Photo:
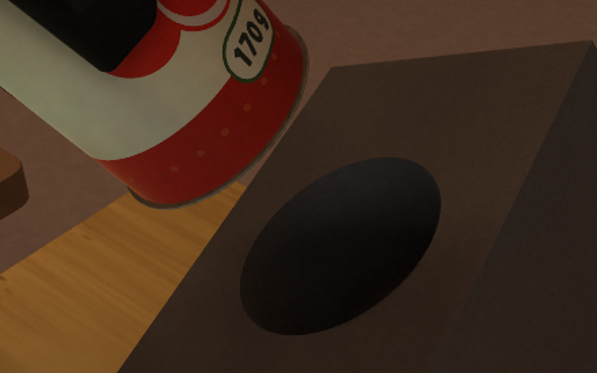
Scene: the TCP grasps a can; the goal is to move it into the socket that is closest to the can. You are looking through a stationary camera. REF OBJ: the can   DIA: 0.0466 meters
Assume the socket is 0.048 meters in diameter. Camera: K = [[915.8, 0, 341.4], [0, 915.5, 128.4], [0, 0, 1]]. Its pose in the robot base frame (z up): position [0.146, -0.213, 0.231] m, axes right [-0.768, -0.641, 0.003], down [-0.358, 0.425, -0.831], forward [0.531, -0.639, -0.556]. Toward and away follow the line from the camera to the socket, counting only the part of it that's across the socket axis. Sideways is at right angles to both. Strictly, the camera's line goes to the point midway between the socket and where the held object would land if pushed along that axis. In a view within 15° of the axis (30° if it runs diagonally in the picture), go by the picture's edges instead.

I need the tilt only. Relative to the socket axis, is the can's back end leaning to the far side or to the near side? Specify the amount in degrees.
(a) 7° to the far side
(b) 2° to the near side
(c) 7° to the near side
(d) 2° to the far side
c
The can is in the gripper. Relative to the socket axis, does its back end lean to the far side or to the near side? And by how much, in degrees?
Near side, 7°
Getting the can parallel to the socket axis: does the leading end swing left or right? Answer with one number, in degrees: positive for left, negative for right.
7
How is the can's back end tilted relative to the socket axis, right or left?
Left
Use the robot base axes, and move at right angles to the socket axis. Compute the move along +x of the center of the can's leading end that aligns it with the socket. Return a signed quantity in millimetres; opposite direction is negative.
-13.0
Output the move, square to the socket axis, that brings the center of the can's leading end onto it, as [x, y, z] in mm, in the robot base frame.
[-13.0, 3.0, 4.3]
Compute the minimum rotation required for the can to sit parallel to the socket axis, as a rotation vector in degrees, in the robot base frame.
[9, 3, -5]
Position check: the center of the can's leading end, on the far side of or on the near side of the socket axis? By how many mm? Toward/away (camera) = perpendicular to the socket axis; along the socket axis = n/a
Far side, 13.4 mm
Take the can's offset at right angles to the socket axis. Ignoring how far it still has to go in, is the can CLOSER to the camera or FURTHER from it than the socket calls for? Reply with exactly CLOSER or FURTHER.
FURTHER
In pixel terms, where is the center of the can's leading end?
[213, 111]
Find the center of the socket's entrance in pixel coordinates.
[336, 239]
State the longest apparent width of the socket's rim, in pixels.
231 px
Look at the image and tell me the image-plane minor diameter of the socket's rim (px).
136 px
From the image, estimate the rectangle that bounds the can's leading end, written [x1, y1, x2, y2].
[125, 22, 308, 210]
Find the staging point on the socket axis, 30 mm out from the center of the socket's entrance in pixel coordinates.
[259, 138]
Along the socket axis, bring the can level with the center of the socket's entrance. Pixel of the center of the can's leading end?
[300, 222]
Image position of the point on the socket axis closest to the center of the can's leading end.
[247, 122]
